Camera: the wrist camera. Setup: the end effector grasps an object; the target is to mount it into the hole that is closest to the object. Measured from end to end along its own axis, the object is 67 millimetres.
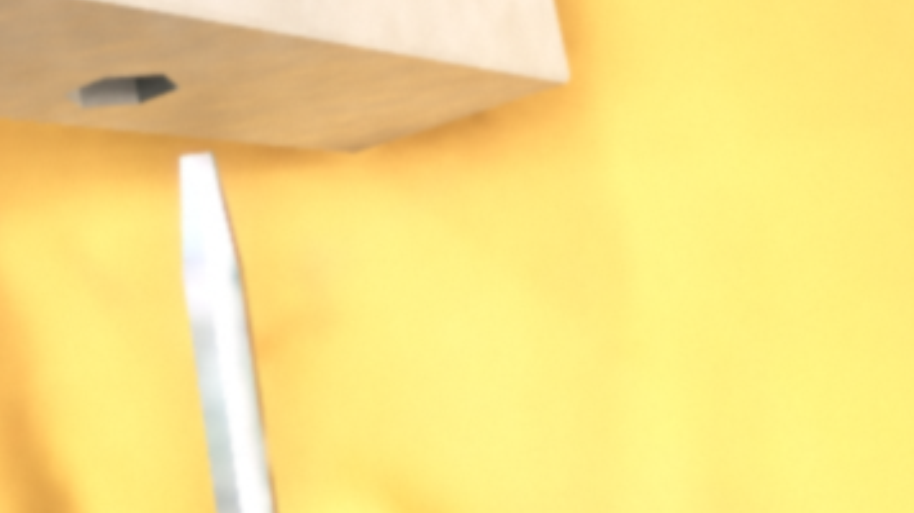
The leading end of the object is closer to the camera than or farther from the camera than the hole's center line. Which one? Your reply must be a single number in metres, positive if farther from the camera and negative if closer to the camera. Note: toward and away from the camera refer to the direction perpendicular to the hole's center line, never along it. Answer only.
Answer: -0.002

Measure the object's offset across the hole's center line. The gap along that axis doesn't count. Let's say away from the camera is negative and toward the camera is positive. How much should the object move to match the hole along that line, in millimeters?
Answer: -2 mm

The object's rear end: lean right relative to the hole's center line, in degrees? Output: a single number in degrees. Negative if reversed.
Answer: -1

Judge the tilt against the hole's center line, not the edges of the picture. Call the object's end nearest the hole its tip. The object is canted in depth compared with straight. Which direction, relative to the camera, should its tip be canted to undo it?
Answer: Away from the camera

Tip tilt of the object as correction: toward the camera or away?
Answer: As correction, the tip should be tilted 12° away from the camera.
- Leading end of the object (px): (196, 154)
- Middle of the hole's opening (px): (122, 91)
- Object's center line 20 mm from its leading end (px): (238, 446)
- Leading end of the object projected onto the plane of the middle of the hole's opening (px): (183, 73)
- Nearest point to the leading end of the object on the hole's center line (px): (134, 171)
